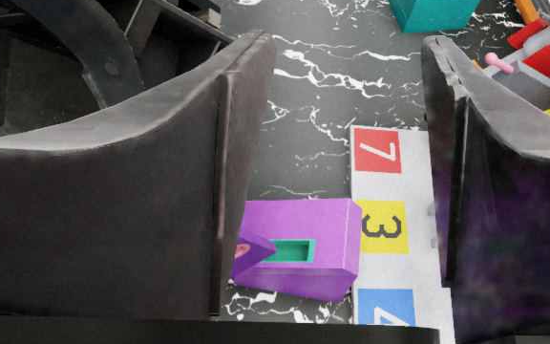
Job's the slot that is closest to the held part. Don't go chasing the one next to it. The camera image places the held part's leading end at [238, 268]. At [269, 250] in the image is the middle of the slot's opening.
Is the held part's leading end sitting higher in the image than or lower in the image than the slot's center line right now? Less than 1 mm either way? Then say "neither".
Lower
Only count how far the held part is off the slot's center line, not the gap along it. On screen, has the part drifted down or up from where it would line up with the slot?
Down
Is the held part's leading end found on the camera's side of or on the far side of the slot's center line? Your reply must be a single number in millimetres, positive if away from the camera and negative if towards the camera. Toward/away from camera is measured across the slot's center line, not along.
-5
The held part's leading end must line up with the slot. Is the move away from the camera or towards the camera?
Away
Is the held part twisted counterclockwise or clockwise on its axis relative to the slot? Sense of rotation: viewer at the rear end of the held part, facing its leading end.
Counterclockwise
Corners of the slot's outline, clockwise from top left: [234, 240], [309, 240], [307, 261], [230, 260]
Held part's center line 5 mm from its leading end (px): [234, 266]
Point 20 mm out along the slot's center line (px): [255, 244]
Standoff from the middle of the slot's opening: 35 mm
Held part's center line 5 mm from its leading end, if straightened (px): [234, 266]
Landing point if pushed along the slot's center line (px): [266, 276]
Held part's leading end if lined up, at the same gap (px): [243, 240]
